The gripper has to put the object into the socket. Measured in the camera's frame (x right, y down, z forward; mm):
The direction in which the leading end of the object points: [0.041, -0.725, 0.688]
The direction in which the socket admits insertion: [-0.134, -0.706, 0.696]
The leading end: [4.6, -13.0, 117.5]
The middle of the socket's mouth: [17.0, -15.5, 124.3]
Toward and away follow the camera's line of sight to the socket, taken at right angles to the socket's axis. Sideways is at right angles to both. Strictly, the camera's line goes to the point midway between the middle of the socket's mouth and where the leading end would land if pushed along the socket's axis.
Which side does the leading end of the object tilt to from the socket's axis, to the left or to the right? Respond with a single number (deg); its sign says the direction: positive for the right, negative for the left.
10
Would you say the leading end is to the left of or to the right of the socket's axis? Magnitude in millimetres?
Left, 12 mm
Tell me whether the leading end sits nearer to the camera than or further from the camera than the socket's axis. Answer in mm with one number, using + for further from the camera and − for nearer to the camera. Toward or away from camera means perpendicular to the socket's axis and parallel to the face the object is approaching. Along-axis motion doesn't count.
-7
